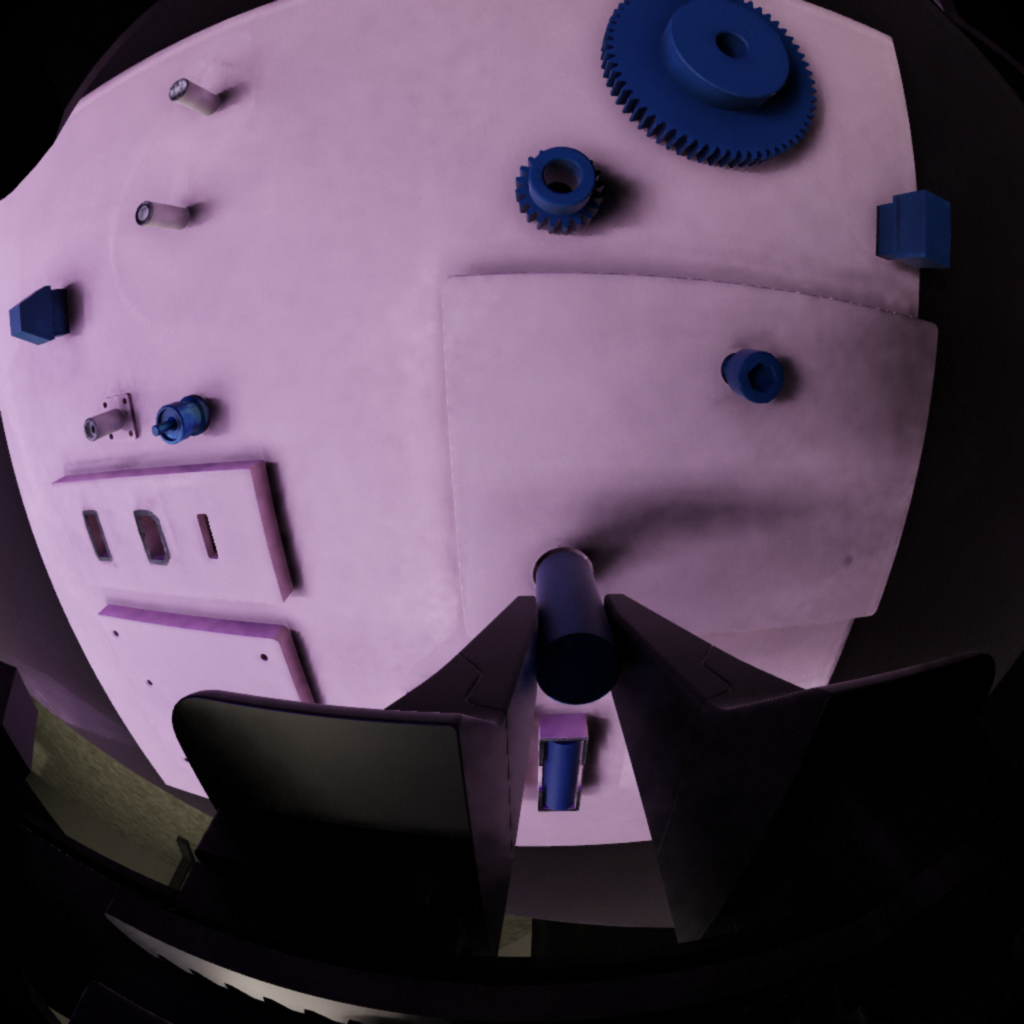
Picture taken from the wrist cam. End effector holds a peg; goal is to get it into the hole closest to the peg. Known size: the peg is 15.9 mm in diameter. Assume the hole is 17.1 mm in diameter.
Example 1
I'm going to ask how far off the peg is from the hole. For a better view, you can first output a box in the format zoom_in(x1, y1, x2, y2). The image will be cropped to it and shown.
zoom_in(350, 500, 680, 830)
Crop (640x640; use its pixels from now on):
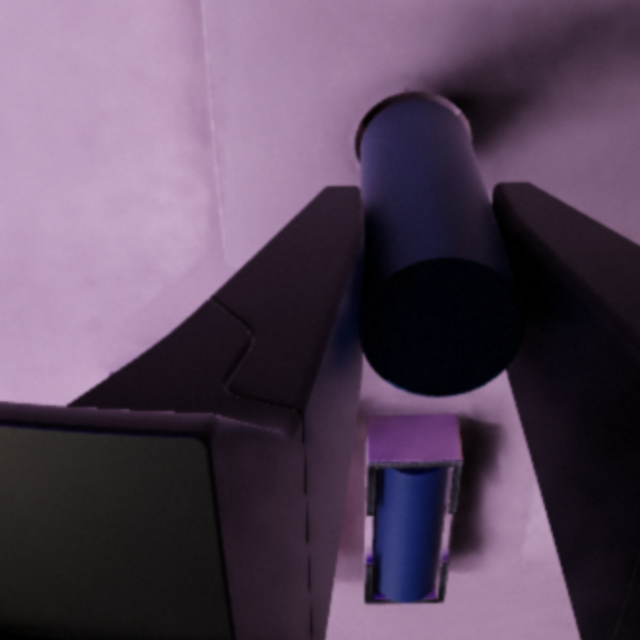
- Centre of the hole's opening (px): (413, 144)
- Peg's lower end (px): (415, 150)
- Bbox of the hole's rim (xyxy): [356, 92, 471, 192]
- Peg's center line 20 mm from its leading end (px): (424, 207)
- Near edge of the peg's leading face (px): (409, 98)
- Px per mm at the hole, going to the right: 6.7
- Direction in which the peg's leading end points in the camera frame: [0.05, -0.22, 0.97]
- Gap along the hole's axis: 4 mm
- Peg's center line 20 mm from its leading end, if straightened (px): (424, 232)
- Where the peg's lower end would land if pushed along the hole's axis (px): (413, 134)
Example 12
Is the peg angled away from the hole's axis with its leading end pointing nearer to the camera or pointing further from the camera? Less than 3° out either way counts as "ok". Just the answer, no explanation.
Further
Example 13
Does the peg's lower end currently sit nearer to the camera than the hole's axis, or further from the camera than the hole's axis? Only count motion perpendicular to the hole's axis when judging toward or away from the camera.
Nearer
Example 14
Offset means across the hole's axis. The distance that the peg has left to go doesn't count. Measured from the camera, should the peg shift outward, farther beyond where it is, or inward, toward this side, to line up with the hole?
Outward
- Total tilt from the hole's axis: 10°
